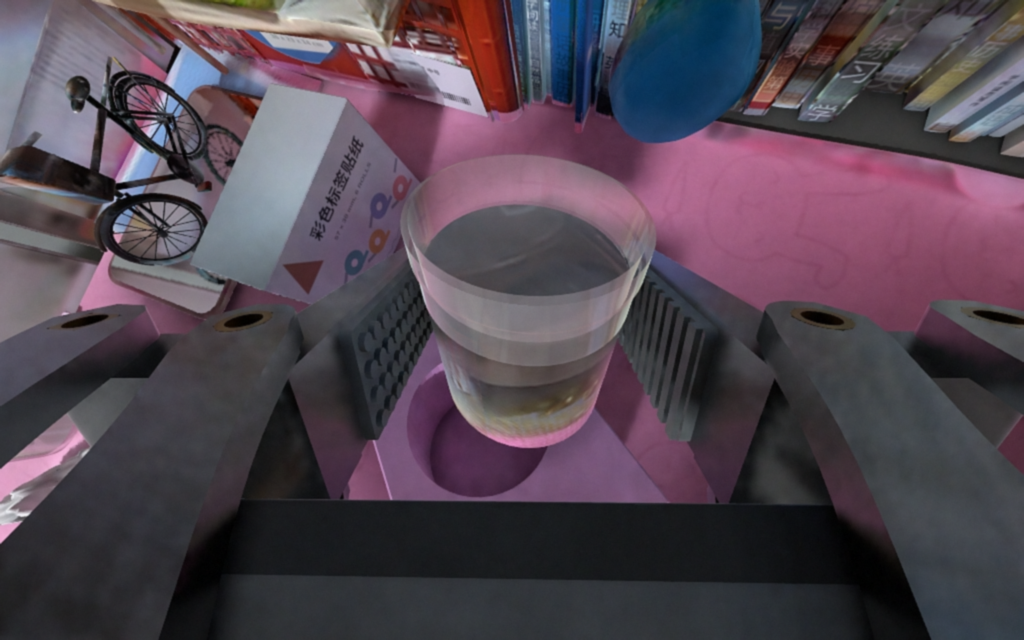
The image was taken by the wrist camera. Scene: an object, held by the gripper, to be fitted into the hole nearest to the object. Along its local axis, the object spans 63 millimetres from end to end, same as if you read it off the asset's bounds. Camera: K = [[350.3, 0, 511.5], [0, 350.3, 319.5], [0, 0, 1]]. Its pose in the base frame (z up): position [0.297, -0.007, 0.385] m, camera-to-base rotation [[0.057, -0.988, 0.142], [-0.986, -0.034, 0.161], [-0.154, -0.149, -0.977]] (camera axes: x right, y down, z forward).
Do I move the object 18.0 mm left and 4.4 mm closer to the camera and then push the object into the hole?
Not yet. Tilt the object's tail end 3° left, pivoting on its leading end. Then make that move, and push it straight in.

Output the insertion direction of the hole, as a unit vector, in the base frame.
[-0.53, 0.04, -0.85]

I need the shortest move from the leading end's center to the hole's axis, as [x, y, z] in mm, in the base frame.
[-8.0, 15.7, 5.7]

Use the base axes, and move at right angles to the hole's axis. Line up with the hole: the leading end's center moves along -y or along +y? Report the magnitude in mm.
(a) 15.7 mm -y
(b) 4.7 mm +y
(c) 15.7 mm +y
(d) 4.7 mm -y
c

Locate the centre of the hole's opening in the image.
(478, 414)

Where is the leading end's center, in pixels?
(521, 371)

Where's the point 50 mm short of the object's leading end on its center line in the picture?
(523, 257)

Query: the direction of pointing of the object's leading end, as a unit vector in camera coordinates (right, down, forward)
[0.01, 0.66, 0.75]

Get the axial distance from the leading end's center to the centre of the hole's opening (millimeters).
15.9 mm

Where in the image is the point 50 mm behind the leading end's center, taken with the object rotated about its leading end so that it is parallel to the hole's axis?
(512, 260)

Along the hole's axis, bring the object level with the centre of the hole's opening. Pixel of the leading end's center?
(523, 394)
